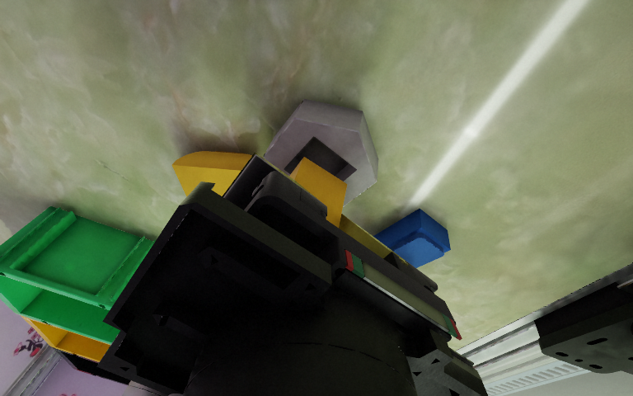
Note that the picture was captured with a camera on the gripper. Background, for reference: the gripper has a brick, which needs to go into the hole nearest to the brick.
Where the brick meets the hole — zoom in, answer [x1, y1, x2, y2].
[200, 90, 360, 250]
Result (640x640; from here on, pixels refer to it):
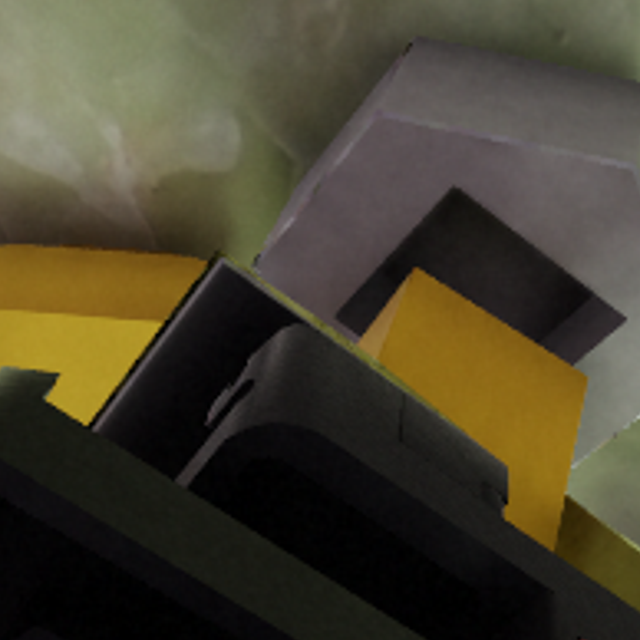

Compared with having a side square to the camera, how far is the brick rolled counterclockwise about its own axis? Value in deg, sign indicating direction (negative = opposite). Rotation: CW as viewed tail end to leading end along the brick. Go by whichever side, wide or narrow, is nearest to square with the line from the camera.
-17

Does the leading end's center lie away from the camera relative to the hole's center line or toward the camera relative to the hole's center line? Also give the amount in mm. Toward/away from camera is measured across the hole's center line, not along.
Away, 12.1 mm

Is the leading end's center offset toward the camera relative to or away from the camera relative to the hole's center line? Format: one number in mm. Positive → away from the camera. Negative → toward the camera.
12.1

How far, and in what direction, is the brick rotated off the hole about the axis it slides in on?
5 degrees counterclockwise

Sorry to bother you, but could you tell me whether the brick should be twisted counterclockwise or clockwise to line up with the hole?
Clockwise

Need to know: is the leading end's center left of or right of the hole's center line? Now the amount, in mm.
Left, 0.6 mm
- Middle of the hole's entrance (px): (475, 318)
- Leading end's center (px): (451, 384)
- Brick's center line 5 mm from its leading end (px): (444, 404)
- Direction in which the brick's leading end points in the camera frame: [0.20, -0.66, 0.72]
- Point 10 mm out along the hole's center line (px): (463, 359)
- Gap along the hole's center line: 2.6 mm
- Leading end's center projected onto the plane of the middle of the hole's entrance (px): (454, 373)
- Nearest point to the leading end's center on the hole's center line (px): (472, 328)
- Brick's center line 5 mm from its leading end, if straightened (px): (444, 404)
